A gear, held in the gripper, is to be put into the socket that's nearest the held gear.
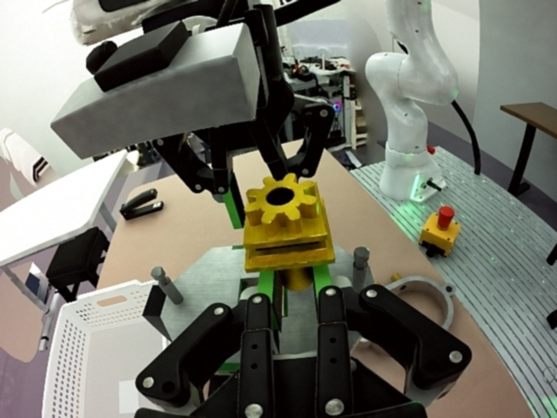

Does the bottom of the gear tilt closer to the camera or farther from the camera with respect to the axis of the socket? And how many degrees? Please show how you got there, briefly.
If it were straight, the gear would be seen about 37° from end-on
It's seen about 32° from end-on
Its upper end leans 37 - 32 = 5° closer to the camera, so its bottom points farther from the camera
Final answer: Farther, 5°

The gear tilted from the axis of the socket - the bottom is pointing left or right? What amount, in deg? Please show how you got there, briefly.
Bottom at [297, 276]
50 mm back along its center line: [285, 223]
If it were straight, that would be at [286, 216]
The difference has a component of 2.5 px left
At about 2.01 px/mm, that's 2.5 / 2.01 = 1.2 mm
Its upper end leans asin(1.2 / 50) = 1° that way, so its bottom points right
Final answer: Right, 1°

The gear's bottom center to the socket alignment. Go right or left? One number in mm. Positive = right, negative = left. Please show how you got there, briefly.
Bottom at [297, 276], socket at [262, 296]
Gap along the axis ≈ 25.1 mm
Pushed straight in, it lands at [300, 297]
Its miss has a component of 36.8 px right
Scale that way ≈ 1.4 px/mm
Offset = 36.8 / 1.4 = 26.3 mm
Final answer: -26.3

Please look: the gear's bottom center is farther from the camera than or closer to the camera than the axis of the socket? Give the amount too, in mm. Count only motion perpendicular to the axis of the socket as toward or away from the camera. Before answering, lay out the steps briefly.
Bottom at [297, 276], socket at [262, 296]
Gap along the axis ≈ 25.1 mm
Pushed straight in, it lands at [300, 297]
Its miss has a component of 11.0 px closer to the camera
Scale that way ≈ 1.15 px/mm
Offset = 11.0 / 1.15 = 9.6 mm
Final answer: Closer, 9.6 mm
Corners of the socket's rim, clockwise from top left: [240, 278], [286, 274], [287, 316], [235, 319]
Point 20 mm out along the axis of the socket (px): [256, 280]
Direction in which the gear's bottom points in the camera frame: [0.16, 0.72, 0.68]
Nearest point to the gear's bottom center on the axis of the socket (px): [254, 276]
